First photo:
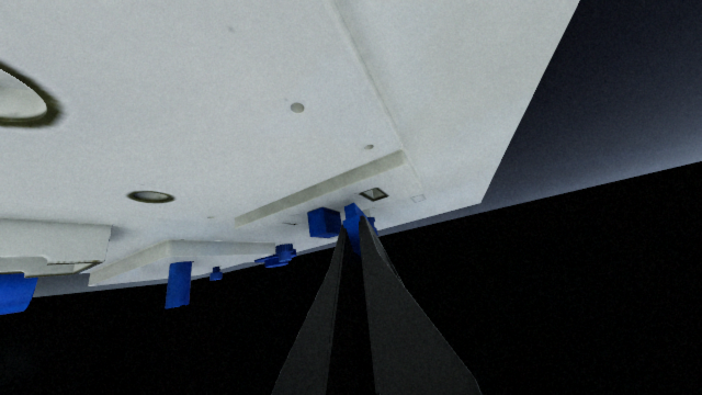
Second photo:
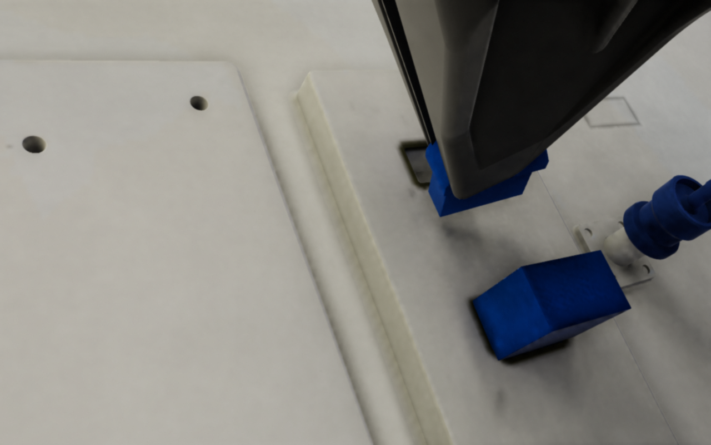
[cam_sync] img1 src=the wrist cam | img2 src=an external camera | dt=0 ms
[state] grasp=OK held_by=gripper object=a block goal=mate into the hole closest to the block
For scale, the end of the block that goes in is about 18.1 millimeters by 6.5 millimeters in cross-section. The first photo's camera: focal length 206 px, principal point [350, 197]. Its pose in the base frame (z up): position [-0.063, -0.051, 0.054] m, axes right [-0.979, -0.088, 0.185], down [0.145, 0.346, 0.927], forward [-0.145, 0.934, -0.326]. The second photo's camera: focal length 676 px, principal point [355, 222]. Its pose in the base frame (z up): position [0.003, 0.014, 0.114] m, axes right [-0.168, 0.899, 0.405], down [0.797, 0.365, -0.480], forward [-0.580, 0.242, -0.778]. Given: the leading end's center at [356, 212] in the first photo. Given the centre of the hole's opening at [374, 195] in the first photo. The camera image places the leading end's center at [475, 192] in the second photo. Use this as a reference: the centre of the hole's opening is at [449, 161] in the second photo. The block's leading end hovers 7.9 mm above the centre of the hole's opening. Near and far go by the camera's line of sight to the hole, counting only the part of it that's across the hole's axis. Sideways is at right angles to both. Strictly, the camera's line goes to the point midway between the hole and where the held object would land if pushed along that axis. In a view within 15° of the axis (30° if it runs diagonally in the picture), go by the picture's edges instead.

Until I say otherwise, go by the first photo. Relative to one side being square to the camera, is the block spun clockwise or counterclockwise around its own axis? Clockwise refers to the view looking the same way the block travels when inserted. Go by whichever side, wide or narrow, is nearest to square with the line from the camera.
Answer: Counterclockwise
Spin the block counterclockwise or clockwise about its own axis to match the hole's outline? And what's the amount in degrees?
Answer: Counterclockwise, 3 deg
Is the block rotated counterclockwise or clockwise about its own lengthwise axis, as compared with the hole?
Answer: Clockwise
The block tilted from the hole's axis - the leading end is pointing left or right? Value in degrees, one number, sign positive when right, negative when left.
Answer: -1
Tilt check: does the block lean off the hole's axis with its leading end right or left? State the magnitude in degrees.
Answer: Left, 1 deg
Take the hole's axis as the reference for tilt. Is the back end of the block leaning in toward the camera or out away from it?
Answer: toward
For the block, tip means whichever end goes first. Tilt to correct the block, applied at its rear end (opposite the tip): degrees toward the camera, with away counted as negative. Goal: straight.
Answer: -22°
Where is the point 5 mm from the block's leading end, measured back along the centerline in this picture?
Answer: [357, 219]
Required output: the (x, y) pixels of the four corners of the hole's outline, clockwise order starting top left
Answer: [361, 193], [375, 188], [386, 196], [374, 200]
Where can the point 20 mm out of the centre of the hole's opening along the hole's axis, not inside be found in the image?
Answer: [382, 227]
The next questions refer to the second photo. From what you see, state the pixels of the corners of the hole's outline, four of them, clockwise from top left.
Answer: [403, 147], [476, 142], [492, 174], [419, 182]
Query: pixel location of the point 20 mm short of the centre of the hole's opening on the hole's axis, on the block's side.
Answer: [502, 104]
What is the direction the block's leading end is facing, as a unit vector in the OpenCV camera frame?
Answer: [-0.04, 0.53, 0.85]
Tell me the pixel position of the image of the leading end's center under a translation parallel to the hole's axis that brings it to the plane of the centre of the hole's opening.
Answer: [454, 212]
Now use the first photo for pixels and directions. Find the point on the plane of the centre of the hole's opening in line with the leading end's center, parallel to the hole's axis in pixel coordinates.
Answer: [353, 199]
